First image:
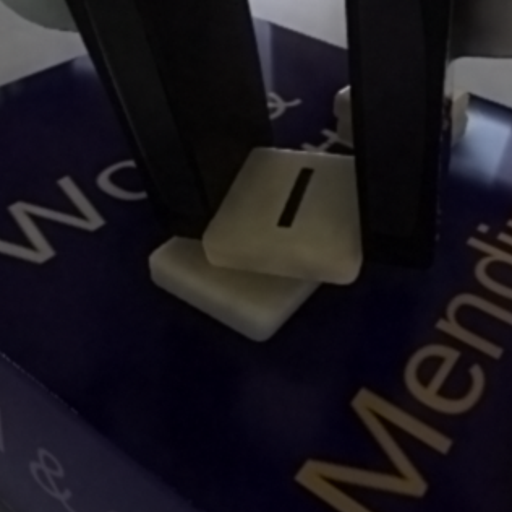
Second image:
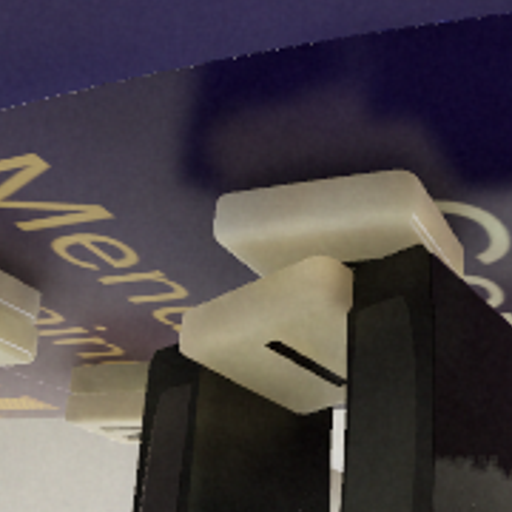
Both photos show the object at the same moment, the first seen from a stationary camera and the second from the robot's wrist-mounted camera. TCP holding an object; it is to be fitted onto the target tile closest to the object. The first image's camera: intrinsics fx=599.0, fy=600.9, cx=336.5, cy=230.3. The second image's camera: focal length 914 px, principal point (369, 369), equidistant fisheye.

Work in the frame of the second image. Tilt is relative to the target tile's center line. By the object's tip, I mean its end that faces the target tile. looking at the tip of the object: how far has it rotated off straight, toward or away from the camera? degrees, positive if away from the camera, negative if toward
+10.8°

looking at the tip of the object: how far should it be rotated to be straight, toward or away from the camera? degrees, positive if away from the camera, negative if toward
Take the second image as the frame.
-10.8°

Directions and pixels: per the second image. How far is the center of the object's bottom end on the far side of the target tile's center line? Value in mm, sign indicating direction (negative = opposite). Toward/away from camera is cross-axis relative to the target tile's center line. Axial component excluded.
6.0

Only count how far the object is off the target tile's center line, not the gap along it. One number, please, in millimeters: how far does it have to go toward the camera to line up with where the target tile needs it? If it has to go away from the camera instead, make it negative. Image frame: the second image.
+6.0 mm

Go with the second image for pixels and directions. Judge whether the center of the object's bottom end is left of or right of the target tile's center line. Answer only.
Left

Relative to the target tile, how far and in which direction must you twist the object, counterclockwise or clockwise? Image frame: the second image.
Twist it 17.9° clockwise.

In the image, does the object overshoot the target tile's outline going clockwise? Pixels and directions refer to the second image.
No.
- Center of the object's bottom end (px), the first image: (299, 220)
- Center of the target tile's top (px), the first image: (248, 246)
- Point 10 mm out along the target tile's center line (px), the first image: (248, 185)
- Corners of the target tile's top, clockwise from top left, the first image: (141, 255), (237, 186), (347, 237), (263, 323)
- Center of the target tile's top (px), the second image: (343, 266)
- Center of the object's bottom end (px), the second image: (312, 325)
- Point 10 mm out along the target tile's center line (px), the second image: (338, 368)
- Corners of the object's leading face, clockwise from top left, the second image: (175, 314), (324, 248), (446, 336), (302, 383)
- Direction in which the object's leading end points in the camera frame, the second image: [0.02, -0.89, 0.45]
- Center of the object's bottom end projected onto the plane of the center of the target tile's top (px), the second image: (314, 287)
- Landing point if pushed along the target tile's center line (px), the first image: (298, 243)
